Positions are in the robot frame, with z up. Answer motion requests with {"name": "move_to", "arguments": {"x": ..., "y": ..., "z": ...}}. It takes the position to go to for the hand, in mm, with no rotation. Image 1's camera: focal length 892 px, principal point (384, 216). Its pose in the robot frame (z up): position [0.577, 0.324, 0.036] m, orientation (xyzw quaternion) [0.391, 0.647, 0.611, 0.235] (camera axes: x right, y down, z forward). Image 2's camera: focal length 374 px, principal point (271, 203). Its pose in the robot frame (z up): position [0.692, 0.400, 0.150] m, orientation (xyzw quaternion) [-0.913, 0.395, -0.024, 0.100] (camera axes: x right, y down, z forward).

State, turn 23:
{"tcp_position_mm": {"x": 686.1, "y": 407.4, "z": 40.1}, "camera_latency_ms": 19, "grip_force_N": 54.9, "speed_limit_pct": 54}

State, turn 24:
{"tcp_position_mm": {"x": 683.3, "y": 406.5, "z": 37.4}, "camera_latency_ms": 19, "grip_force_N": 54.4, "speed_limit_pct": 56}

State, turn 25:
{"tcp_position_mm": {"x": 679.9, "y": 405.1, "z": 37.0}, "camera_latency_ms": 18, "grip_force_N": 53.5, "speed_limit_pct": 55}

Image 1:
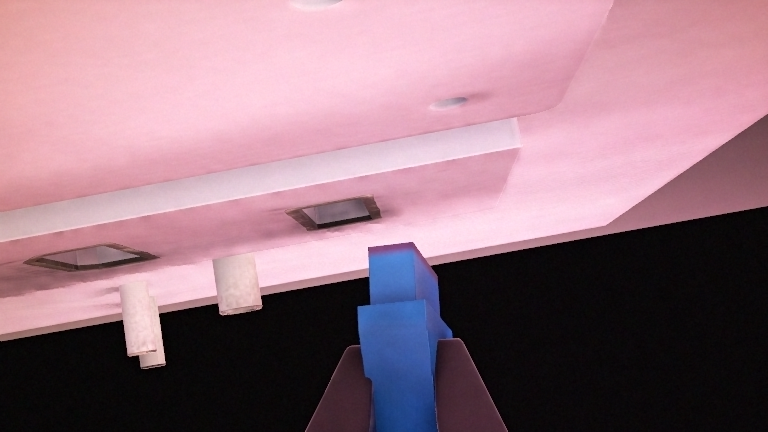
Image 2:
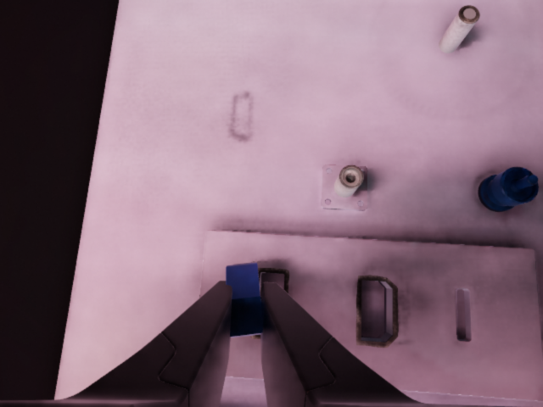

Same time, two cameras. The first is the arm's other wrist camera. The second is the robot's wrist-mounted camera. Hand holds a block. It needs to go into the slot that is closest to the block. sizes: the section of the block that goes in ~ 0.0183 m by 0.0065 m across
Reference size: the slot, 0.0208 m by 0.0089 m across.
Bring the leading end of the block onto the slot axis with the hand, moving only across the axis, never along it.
{"name": "move_to", "arguments": {"x": 682.2, "y": 396.2, "z": 37.0}}

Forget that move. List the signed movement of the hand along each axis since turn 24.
{"x": -3.4, "y": -1.4, "z": -0.4}

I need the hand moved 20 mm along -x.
{"name": "move_to", "arguments": {"x": 659.9, "y": 405.1, "z": 37.0}}
